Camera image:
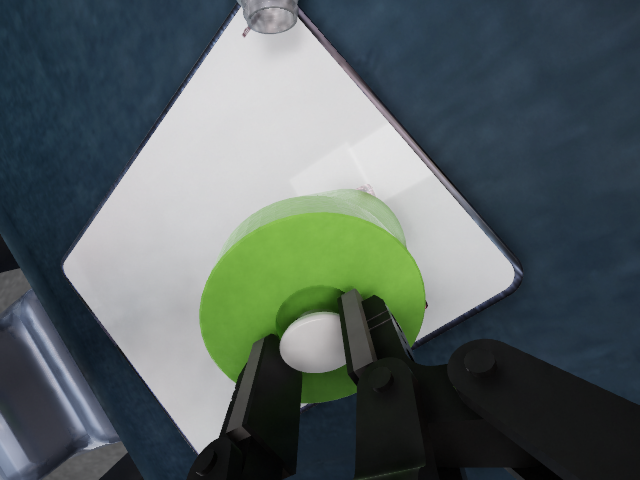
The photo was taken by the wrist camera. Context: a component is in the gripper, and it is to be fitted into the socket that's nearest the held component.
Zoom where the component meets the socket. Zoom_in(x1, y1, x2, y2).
zoom_in(220, 240, 390, 410)
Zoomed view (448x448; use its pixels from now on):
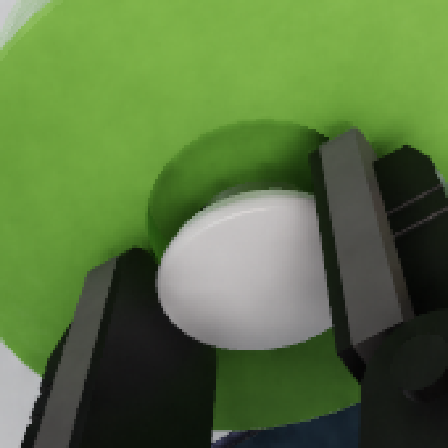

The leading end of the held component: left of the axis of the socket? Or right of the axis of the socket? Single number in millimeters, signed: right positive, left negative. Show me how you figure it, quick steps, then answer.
Leading end at (258, 231), socket at (256, 215)
Gap along the axis ≈ 3.7 mm
Pushed straight in, it lands at (255, 215)
Its miss has a component of 1.4 px left
Scale that way ≈ 6.91 px/mm
Offset = 1.4 / 6.91 = 0.2 mm
=> -0.2

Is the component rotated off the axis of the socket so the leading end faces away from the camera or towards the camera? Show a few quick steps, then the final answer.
If it were straight, the component would be seen about 38° from end-on
It's seen about 48° from end-on
Its back end leans 48 - 38 = 10° away from the camera, so its leading end points towards the camera
=> Towards

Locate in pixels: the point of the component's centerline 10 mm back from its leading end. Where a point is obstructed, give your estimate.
(267, 289)

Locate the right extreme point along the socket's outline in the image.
(363, 194)

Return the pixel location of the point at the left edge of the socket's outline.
(148, 237)

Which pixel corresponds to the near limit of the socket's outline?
(239, 121)

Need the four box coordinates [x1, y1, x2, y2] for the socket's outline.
[146, 119, 364, 302]

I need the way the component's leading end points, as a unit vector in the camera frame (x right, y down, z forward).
[-0.13, -0.51, 0.85]

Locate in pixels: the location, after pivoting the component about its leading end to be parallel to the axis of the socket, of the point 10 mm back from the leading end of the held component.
(267, 280)
